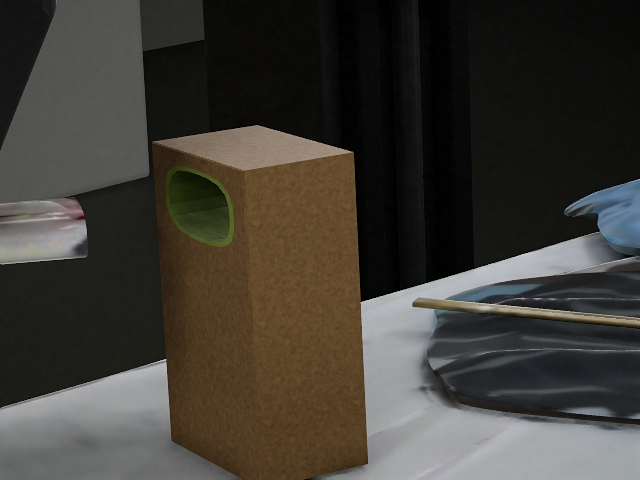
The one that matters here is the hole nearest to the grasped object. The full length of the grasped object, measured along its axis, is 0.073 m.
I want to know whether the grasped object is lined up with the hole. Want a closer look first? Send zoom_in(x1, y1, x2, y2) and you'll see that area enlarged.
zoom_in(0, 10, 370, 380)
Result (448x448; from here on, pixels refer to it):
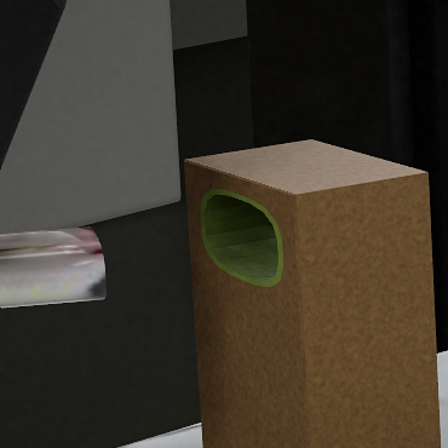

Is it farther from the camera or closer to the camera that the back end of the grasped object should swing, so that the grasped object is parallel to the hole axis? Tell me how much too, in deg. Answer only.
Closer, 18 degrees

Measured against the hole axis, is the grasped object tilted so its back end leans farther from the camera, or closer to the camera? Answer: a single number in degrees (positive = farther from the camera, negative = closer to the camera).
18

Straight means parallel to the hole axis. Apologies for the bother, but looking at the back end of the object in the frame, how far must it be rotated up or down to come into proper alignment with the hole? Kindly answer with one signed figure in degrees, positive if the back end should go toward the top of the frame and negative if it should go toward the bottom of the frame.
-5°

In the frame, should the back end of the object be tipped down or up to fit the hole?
down
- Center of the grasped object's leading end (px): (97, 262)
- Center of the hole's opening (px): (240, 237)
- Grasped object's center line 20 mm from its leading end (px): (7, 269)
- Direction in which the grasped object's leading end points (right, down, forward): [0.98, -0.08, 0.20]
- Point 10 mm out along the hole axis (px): (201, 244)
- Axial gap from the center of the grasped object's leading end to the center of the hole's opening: 0.0365 m
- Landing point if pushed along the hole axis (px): (241, 237)
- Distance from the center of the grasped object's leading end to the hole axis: 0.0004 m
